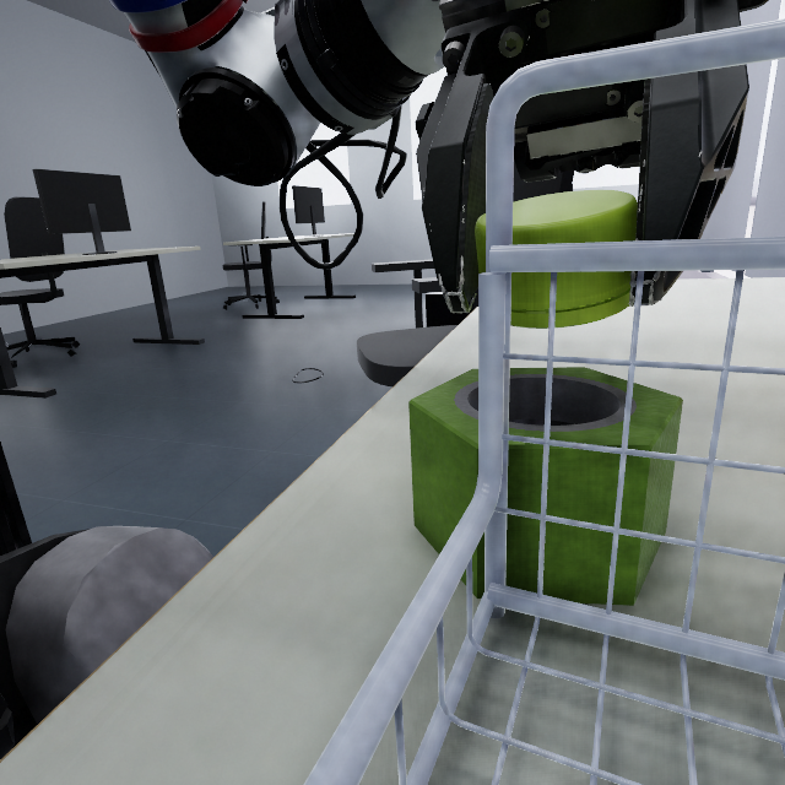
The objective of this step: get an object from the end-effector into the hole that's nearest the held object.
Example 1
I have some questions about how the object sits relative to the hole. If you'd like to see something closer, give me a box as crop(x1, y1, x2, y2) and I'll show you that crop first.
crop(390, 110, 710, 430)
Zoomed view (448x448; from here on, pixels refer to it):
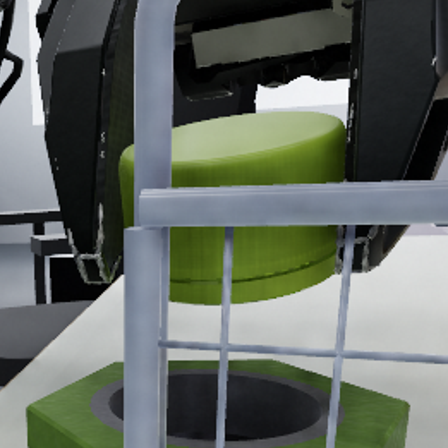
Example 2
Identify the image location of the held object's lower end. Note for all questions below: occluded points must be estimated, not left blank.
(233,265)
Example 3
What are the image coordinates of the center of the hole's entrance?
(211,402)
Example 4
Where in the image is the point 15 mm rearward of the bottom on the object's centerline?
(228,159)
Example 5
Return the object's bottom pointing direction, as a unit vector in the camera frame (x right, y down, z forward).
[0.19, 0.87, 0.46]
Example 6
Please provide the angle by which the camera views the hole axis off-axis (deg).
71 degrees
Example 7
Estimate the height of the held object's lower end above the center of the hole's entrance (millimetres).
21.3 mm
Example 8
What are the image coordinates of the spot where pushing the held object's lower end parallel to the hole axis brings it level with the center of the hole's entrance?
(226,406)
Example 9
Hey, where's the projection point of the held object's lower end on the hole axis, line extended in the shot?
(217,264)
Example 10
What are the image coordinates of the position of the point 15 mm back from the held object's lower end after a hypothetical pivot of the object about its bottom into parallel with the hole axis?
(238,155)
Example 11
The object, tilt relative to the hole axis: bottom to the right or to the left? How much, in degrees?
right, 5 degrees
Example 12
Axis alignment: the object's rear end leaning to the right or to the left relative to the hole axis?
left
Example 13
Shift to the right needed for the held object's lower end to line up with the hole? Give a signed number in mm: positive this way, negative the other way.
-2.3
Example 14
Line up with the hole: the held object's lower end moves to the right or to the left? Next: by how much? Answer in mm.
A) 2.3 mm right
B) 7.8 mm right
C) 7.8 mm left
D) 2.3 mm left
D
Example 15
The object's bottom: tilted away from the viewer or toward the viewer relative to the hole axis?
away
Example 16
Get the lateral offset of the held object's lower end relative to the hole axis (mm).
2.6 mm
